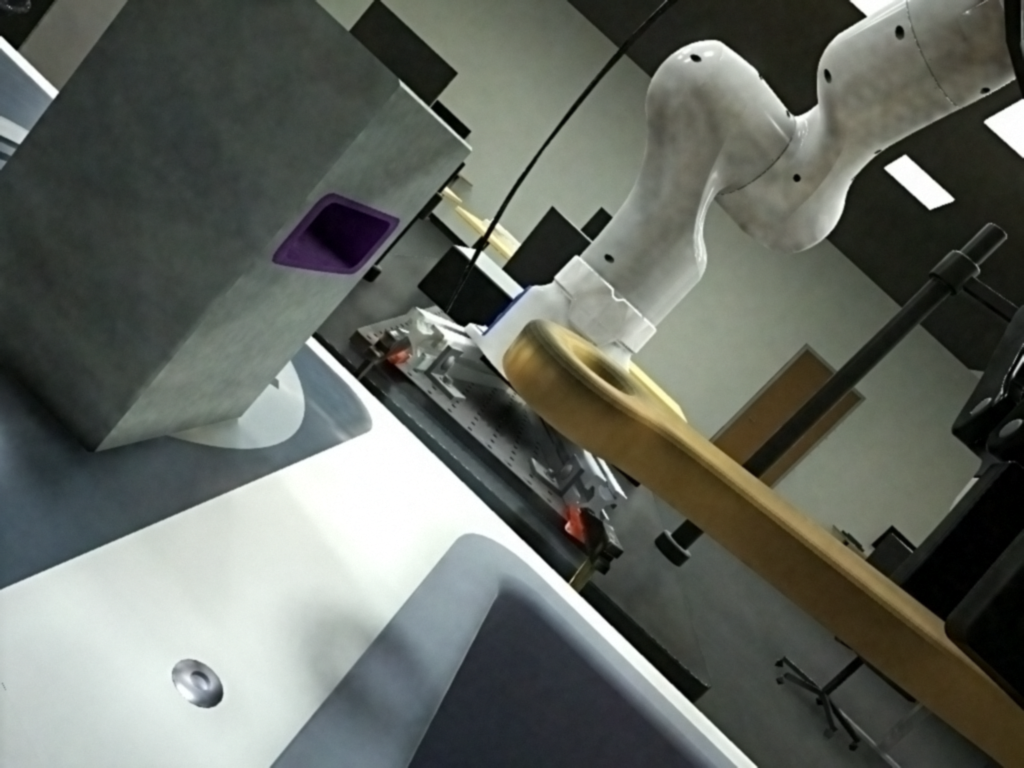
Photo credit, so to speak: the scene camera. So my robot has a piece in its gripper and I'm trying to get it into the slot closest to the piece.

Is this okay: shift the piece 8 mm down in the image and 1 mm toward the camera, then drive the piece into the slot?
No. Tilt the piece's back end 5° down in the image, pivoting on its leading end. Roll it 6° clockwise, as seen from its back end. Then make that move, and guide it straight in.
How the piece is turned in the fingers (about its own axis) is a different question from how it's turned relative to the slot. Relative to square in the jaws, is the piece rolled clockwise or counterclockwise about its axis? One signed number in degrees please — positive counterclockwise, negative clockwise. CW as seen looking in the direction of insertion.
+21
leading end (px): [516, 336]
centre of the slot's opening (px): [342, 239]
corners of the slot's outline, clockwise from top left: [330, 200], [393, 223], [352, 270], [280, 258]
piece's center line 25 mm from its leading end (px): [633, 431]
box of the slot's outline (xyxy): [280, 200, 393, 270]
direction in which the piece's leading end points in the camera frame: [-0.77, -0.63, 0.06]
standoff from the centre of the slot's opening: 33 mm
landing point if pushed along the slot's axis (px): [377, 204]
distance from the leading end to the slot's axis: 8 mm
